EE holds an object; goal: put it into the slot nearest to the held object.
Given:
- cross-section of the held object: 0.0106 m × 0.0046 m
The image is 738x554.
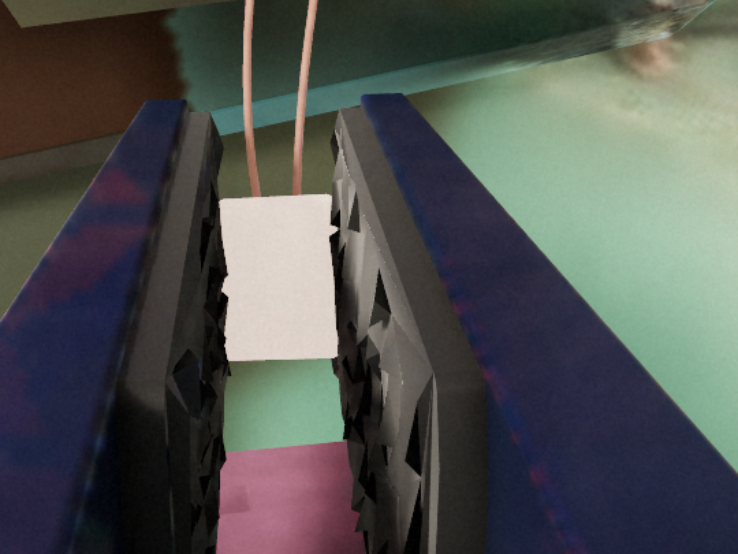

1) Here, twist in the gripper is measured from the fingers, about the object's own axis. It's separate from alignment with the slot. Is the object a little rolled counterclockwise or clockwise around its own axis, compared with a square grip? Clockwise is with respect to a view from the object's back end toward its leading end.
clockwise
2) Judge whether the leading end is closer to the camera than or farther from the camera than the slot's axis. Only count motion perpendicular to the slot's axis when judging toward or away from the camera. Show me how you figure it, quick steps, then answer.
Leading end at [282, 358], slot at [193, 503]
Gap along the axis ≈ 14.9 mm
Pushed straight in, it lands at [296, 507]
Its miss has a component of 16.8 px closer to the camera
Scale that way ≈ 5.15 px/mm
Offset = 16.8 / 5.15 = 3.3 mm
So: closer
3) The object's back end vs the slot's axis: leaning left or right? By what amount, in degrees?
4° right
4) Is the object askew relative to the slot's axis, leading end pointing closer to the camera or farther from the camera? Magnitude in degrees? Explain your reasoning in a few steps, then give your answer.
If it were straight, the object would be seen about 69° from end-on
It's seen about 88° from end-on
Its back end leans 88 - 69 = 19° farther from the camera, so its leading end points closer to the camera
So: 19° closer
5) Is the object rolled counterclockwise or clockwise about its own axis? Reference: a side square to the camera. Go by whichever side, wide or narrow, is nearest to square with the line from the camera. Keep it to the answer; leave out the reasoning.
clockwise
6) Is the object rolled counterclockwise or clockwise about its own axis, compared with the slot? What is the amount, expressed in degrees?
9° clockwise
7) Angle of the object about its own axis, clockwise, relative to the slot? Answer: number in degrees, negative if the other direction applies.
+9
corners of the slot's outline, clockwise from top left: [137, 495], [251, 483], [252, 511], [132, 523]
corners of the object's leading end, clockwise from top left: [220, 361], [229, 359], [342, 356], [339, 358]
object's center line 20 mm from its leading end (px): [275, 140]
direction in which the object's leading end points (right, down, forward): [0.03, 1.00, -0.08]
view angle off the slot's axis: 62°
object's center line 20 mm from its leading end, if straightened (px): [262, 140]
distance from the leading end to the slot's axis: 10.2 mm
